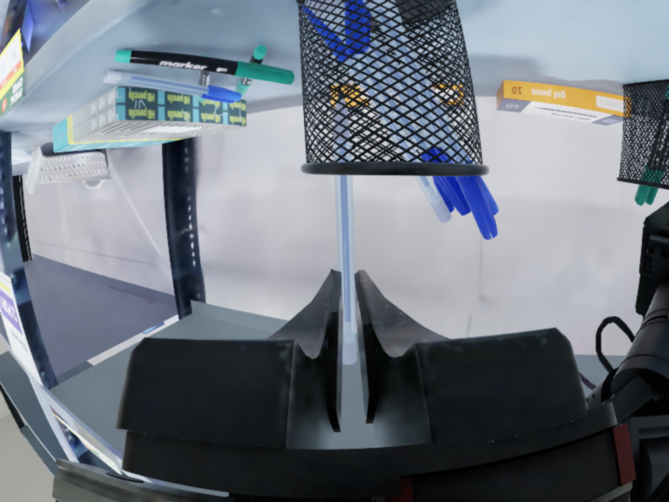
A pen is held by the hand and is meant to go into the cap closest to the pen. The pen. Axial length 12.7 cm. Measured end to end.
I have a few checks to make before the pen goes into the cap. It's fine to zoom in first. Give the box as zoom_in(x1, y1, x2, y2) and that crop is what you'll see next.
zoom_in(300, 30, 400, 130)
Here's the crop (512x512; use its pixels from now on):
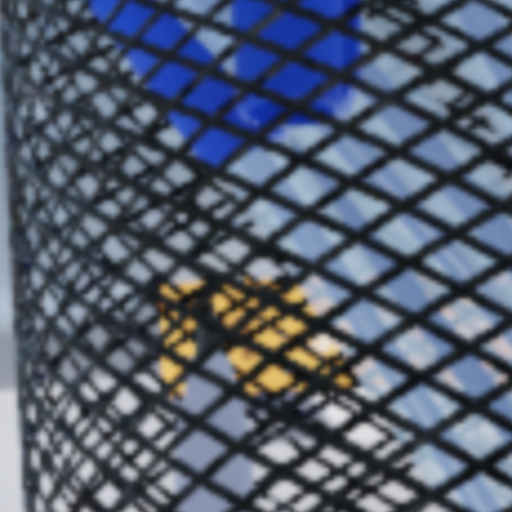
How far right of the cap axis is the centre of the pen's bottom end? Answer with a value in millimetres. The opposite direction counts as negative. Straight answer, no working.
-8
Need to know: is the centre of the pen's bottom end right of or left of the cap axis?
left
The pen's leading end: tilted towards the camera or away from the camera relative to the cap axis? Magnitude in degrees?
3.2° away
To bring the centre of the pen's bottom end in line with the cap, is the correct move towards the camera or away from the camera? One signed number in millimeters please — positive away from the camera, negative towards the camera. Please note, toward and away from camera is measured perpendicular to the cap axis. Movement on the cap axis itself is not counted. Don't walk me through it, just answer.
1
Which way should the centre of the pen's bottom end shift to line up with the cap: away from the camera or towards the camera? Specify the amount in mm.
1 mm away
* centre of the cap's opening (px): (291, 113)
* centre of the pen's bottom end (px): (206, 290)
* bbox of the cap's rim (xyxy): [247, 99, 335, 125]
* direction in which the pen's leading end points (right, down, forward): [-0.04, -0.98, -0.21]
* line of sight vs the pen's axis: 74.2°
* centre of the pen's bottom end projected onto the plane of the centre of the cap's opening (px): (201, 112)
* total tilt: 3.4°
